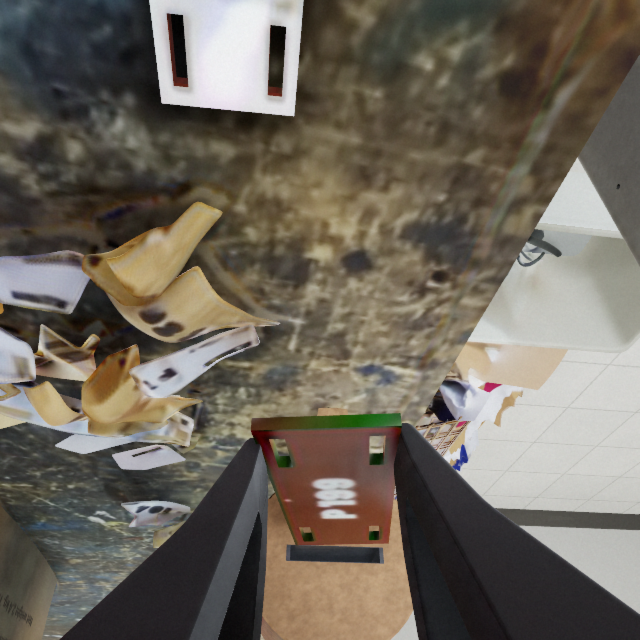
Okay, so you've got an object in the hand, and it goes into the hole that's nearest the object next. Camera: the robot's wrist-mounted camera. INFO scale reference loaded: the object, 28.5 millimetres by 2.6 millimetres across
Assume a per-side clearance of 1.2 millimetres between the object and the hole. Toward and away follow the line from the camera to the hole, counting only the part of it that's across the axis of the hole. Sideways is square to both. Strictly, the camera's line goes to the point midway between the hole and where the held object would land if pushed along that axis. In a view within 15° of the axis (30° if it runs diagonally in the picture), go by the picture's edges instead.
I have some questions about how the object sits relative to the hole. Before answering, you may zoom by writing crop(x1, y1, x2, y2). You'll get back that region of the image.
crop(210, 340, 510, 640)
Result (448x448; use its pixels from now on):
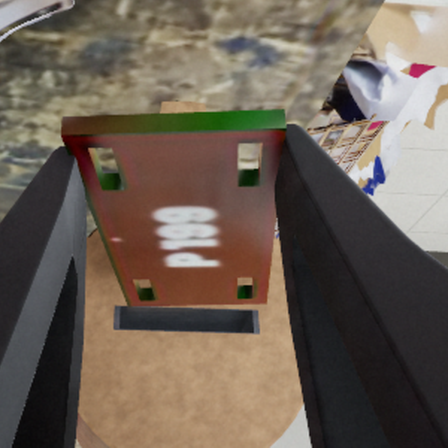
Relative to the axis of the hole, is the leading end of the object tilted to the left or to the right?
right
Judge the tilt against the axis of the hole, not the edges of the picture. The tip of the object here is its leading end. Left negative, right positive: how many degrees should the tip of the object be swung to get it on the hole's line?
-7°
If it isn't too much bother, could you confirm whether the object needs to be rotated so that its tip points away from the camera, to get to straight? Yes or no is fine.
No
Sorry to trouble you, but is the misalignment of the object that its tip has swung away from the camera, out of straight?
Yes
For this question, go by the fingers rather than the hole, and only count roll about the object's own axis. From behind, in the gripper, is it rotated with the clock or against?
with
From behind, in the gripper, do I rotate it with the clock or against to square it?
against
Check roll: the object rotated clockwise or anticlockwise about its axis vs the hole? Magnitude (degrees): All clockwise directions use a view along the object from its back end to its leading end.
0°
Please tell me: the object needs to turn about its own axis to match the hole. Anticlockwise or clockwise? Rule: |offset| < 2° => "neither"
neither
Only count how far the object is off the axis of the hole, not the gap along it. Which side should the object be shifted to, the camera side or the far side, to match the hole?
The far side, 2 mm.
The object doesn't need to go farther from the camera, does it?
Yes, it does.
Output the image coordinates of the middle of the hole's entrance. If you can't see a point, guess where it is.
(186, 319)
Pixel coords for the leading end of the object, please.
(196, 298)
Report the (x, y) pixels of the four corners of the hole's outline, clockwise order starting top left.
(120, 306), (252, 310), (254, 332), (119, 328)
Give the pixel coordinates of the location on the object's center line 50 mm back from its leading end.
(184, 209)
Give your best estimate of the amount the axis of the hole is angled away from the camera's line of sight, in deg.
18°
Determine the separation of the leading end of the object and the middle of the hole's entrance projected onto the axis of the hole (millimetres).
22 mm
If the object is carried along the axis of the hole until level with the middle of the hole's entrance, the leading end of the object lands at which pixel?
(185, 331)
